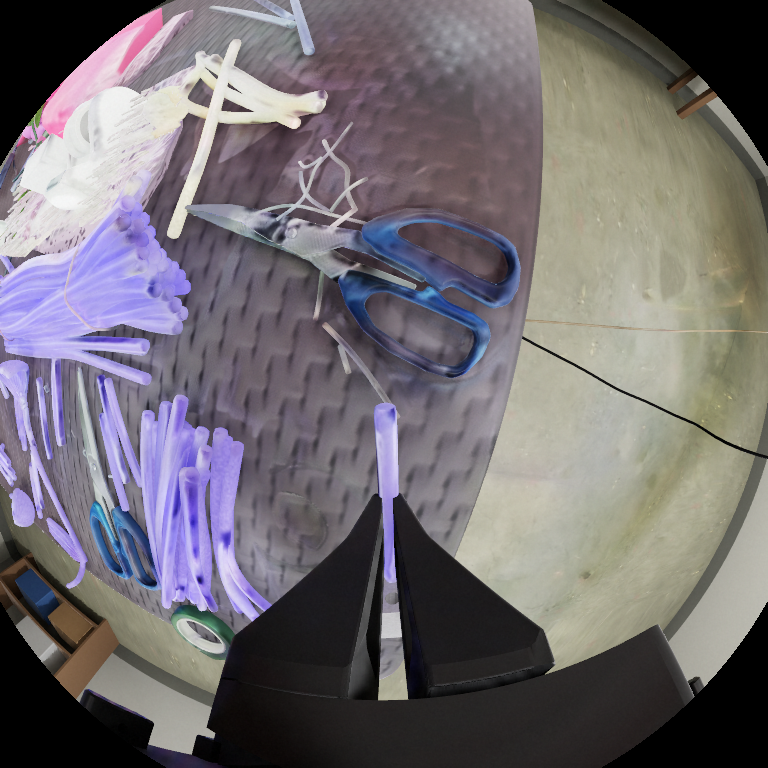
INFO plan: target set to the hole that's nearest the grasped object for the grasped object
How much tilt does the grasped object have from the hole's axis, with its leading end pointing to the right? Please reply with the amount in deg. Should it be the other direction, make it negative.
1

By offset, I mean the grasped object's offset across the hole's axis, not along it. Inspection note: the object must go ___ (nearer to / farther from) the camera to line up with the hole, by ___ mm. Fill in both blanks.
Farther from, 6.5 mm

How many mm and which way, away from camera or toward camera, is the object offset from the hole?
6.5 mm toward the camera.

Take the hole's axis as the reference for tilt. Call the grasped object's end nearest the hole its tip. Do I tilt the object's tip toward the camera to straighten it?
No.
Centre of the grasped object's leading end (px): (392, 578)
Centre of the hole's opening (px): (392, 598)
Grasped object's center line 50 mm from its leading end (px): (388, 491)
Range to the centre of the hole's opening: 17.1 cm
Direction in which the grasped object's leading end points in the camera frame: [0.04, 0.96, 0.28]
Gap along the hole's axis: 30.2 mm
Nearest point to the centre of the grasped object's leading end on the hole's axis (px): (392, 567)
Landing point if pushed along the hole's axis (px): (392, 608)
